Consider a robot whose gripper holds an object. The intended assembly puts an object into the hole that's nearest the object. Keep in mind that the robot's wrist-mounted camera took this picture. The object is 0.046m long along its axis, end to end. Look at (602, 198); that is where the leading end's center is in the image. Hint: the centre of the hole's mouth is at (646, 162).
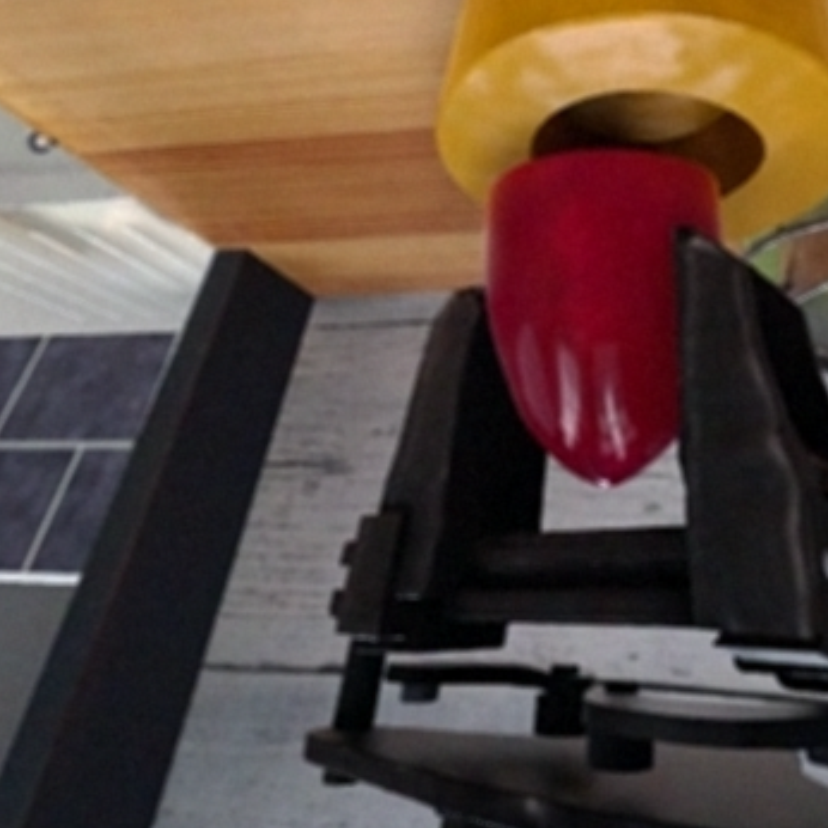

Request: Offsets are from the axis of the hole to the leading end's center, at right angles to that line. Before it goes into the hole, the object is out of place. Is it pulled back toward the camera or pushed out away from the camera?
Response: Pushed out
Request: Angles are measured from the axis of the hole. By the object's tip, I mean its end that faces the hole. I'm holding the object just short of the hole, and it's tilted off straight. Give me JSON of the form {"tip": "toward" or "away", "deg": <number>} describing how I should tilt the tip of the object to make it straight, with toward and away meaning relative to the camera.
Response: {"tip": "away", "deg": 7.4}
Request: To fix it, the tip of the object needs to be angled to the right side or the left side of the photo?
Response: It needs to be angled to the right side.
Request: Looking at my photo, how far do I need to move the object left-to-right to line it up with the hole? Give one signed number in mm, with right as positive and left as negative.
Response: +7.9 mm
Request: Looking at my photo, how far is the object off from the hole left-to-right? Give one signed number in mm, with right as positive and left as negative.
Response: -7.9 mm
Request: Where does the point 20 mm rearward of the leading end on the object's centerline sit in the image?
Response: (607, 309)
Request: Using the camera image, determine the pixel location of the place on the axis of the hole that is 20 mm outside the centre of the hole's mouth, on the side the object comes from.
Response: (645, 264)
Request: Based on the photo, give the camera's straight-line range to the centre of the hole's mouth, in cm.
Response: 12.4 cm
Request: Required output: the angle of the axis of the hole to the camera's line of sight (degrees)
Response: 57.9
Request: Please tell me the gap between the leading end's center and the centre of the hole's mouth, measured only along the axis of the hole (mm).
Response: 6.1
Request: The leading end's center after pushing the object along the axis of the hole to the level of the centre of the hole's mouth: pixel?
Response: (603, 170)
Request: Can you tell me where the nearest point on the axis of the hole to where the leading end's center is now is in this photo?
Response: (646, 191)
